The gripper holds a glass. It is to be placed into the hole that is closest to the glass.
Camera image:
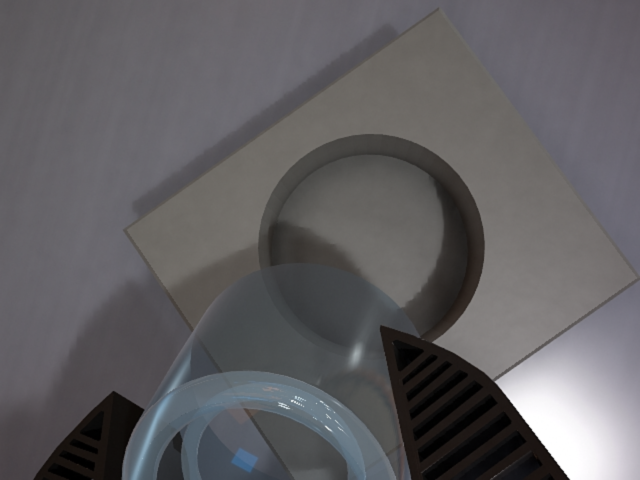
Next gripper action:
Tilt the glass's rear end 6.6 degrees right and 19.7 degrees toward the top of the picture, pivoting on its lower end. Shift the glass 13.1 mm right and 28.2 mm toward the top of the picture. Then guide it straight in.
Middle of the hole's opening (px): (370, 245)
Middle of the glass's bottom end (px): (307, 379)
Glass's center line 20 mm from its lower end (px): (287, 430)
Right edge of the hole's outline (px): (484, 245)
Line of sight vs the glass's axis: 28.9 degrees
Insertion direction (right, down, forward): [0.05, 0.06, 1.00]
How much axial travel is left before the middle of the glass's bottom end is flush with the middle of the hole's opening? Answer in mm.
Hard to tell from nearly end-on: about 4 to 22 mm. A look from the side would settle it.
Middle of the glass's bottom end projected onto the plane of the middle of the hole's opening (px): (312, 370)
